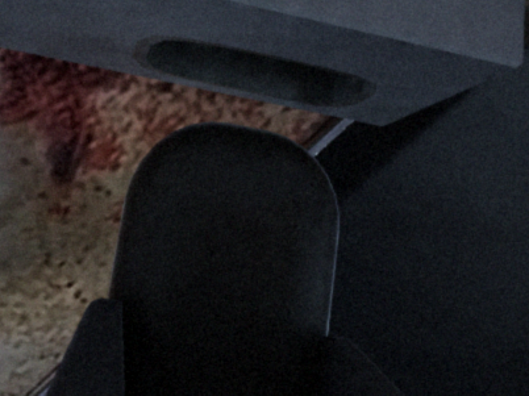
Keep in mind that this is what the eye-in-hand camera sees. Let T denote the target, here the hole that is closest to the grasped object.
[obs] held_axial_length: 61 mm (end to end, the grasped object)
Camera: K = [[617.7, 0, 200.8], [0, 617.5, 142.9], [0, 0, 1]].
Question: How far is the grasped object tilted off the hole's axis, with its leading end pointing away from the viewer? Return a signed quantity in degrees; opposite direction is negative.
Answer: -2
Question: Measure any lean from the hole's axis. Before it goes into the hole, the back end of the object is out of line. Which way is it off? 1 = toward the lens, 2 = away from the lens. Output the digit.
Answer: 2
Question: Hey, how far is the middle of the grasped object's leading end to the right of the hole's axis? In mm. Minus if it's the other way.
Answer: -0.5
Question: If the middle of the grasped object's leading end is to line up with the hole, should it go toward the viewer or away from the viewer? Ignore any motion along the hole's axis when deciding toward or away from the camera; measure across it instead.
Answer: away
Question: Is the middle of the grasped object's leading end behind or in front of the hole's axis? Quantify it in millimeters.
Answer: 2.0 mm in front
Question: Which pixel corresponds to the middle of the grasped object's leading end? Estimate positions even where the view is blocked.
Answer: (243, 129)
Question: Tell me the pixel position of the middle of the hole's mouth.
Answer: (254, 74)
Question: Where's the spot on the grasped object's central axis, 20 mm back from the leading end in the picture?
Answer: (223, 277)
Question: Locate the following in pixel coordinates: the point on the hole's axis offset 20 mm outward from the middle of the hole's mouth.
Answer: (236, 212)
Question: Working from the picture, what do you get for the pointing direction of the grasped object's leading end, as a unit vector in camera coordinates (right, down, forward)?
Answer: [0.15, -0.97, 0.19]
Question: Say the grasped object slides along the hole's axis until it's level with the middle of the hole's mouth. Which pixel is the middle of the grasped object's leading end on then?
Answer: (252, 69)
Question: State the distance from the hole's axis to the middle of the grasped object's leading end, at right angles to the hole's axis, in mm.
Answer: 2.0
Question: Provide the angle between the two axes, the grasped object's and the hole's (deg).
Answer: 2
